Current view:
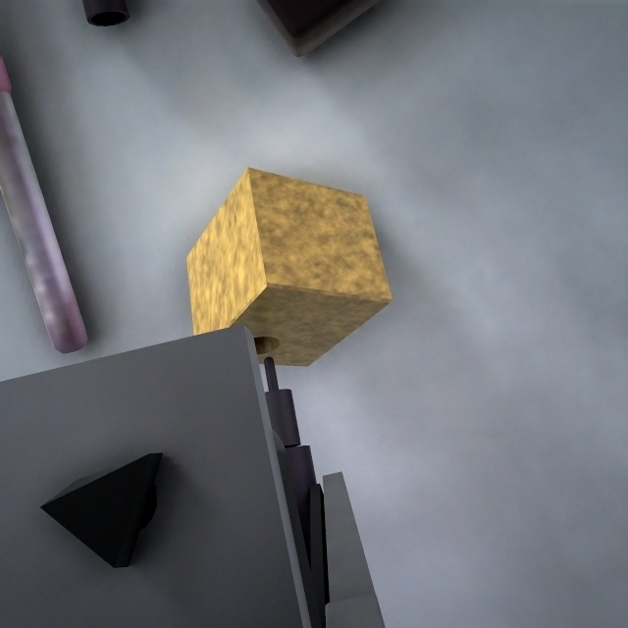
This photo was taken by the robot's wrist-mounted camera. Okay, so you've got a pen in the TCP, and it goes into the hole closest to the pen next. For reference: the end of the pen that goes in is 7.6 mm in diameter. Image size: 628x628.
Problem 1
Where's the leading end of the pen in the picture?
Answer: (268, 356)
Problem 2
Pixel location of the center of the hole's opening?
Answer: (258, 346)
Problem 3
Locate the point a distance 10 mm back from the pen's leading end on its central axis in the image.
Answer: (275, 401)
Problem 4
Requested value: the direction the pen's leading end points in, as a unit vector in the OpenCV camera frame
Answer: [-0.19, -0.94, 0.28]
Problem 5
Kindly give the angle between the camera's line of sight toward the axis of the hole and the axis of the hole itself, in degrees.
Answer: 66.9
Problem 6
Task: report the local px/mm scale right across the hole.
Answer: 4.5
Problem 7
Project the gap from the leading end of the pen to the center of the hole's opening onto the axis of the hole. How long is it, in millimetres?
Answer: 3 mm
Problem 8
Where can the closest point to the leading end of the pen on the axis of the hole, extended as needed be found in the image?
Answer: (260, 357)
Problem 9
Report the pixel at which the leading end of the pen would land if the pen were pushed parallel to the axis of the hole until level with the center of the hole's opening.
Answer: (266, 344)
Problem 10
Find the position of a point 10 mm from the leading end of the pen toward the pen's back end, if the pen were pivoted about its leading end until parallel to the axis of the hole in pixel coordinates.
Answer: (274, 399)
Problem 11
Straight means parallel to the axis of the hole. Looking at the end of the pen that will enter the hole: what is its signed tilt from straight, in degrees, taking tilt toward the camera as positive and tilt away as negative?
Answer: 8.7°
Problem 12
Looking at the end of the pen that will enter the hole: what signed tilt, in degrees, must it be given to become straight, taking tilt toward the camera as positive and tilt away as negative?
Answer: -8.7°
